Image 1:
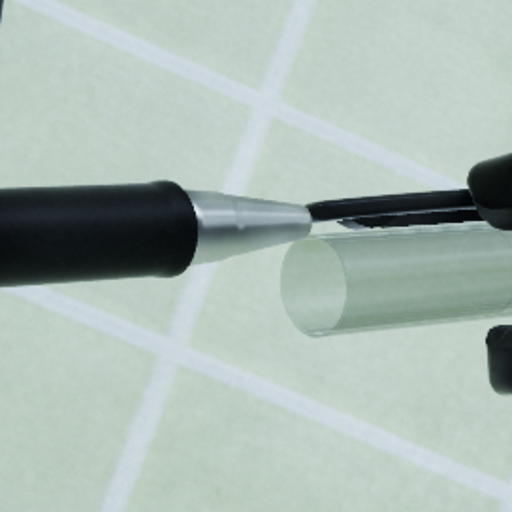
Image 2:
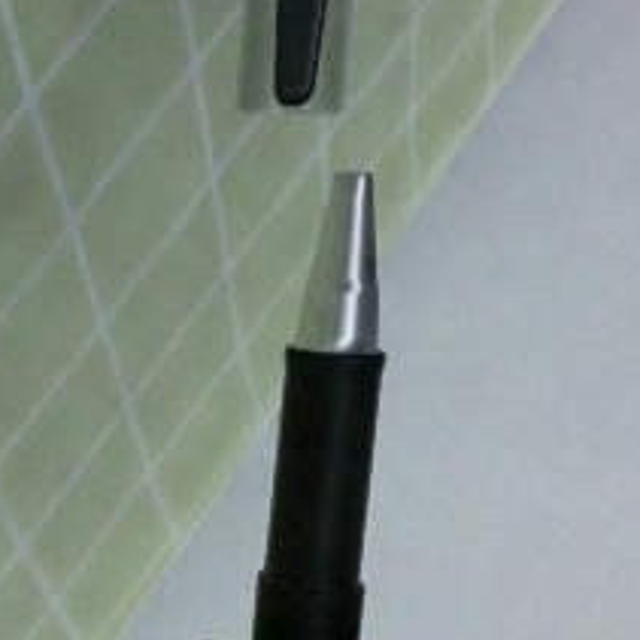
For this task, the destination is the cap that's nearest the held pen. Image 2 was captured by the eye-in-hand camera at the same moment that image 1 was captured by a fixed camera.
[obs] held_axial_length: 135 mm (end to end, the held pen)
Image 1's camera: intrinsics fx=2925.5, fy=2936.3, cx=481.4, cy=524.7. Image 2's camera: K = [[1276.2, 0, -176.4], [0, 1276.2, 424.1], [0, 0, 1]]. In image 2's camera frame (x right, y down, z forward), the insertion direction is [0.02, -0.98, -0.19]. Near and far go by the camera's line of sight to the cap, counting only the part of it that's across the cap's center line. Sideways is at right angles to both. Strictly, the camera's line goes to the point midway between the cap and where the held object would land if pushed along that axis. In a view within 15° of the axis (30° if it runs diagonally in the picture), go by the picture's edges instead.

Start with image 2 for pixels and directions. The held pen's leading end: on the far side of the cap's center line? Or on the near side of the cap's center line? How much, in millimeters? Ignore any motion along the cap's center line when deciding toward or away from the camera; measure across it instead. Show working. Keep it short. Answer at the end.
Image 2: leading end at (353, 172), cap at (288, 112)
Image 1: leading end at (302, 221), cap at (313, 285)
Let g be the gap along the axis, d the offset away from image 2's camera, and s the offset to the right in image 2
s ≈ 5.9 mm
In image 2 it looks 5.0 mm out along the axis: 1.0 g + 0.06 d = 5.0
In image 1 it looks -5.9 mm across the axis (down is positive): 1.0 d - 0.09 s = -5.9
Solving: g = 5.3 mm, d = -5.4 mm
=> Near side, 5.4 mm
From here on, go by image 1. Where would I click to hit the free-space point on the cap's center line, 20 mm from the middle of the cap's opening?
(144, 300)
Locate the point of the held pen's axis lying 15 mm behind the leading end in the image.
(172, 228)
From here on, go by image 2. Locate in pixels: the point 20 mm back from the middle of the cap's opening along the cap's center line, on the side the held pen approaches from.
(268, 330)
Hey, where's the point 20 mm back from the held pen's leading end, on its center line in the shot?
(329, 399)
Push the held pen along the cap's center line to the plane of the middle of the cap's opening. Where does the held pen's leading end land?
(360, 109)
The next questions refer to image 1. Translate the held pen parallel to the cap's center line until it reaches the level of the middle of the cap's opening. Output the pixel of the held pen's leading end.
(345, 219)
